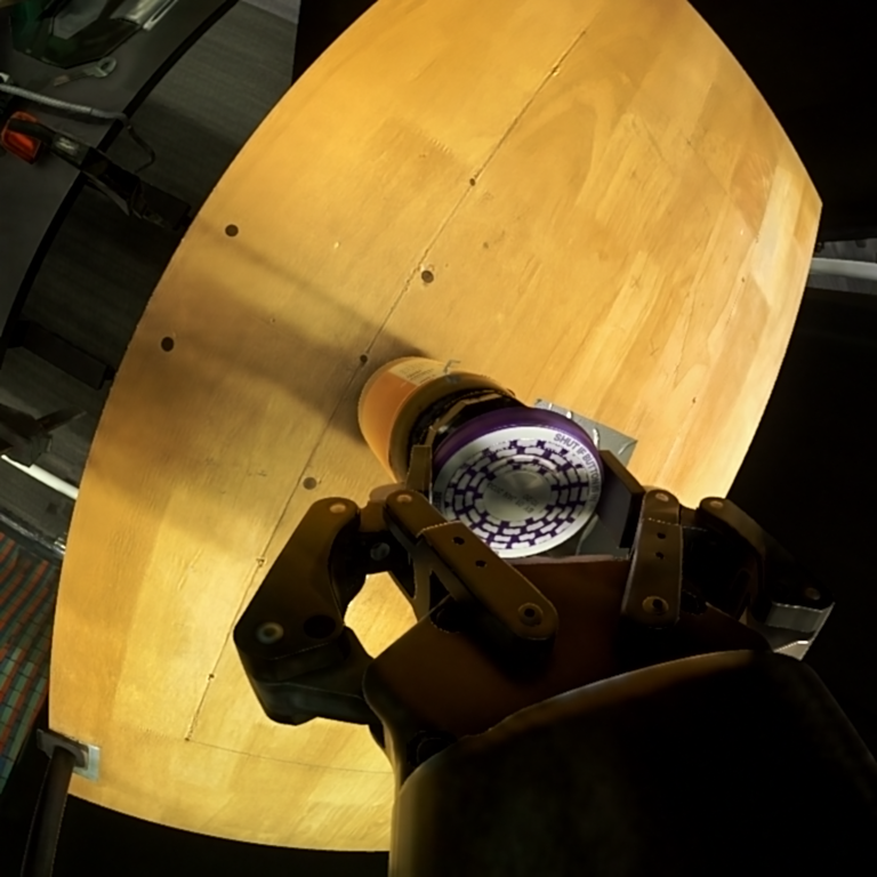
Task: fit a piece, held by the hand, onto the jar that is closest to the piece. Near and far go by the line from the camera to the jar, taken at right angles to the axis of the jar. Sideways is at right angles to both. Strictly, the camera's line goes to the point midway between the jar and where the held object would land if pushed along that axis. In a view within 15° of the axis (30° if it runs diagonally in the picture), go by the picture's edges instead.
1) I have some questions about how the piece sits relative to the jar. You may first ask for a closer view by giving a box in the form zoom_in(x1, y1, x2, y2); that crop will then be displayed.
zoom_in(320, 380, 610, 670)
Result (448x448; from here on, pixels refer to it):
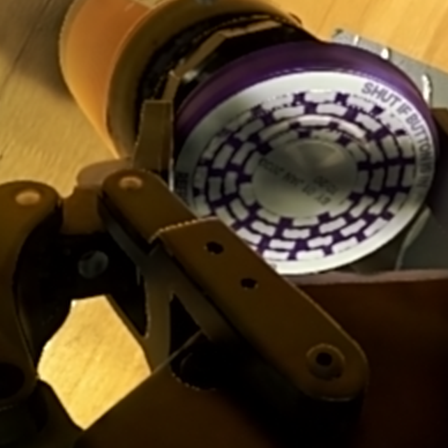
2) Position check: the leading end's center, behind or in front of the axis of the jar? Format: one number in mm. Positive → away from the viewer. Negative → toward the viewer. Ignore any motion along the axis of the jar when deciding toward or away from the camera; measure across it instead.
0
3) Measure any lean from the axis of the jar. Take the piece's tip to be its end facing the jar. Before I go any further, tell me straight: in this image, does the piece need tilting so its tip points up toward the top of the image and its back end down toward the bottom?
No
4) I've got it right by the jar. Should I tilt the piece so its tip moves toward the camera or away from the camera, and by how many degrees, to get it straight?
Tip toward the camera, 4°
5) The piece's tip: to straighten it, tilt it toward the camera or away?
Toward, by 4°.
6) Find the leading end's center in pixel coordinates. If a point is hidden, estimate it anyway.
(300, 160)
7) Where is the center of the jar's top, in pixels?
(266, 137)
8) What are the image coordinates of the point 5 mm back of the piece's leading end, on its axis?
(303, 173)
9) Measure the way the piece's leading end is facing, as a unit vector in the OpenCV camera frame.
[-0.01, -0.55, 0.83]
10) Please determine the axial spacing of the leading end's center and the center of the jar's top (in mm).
19
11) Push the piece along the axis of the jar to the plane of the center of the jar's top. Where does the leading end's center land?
(266, 136)
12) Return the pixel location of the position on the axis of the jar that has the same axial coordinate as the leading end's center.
(301, 161)
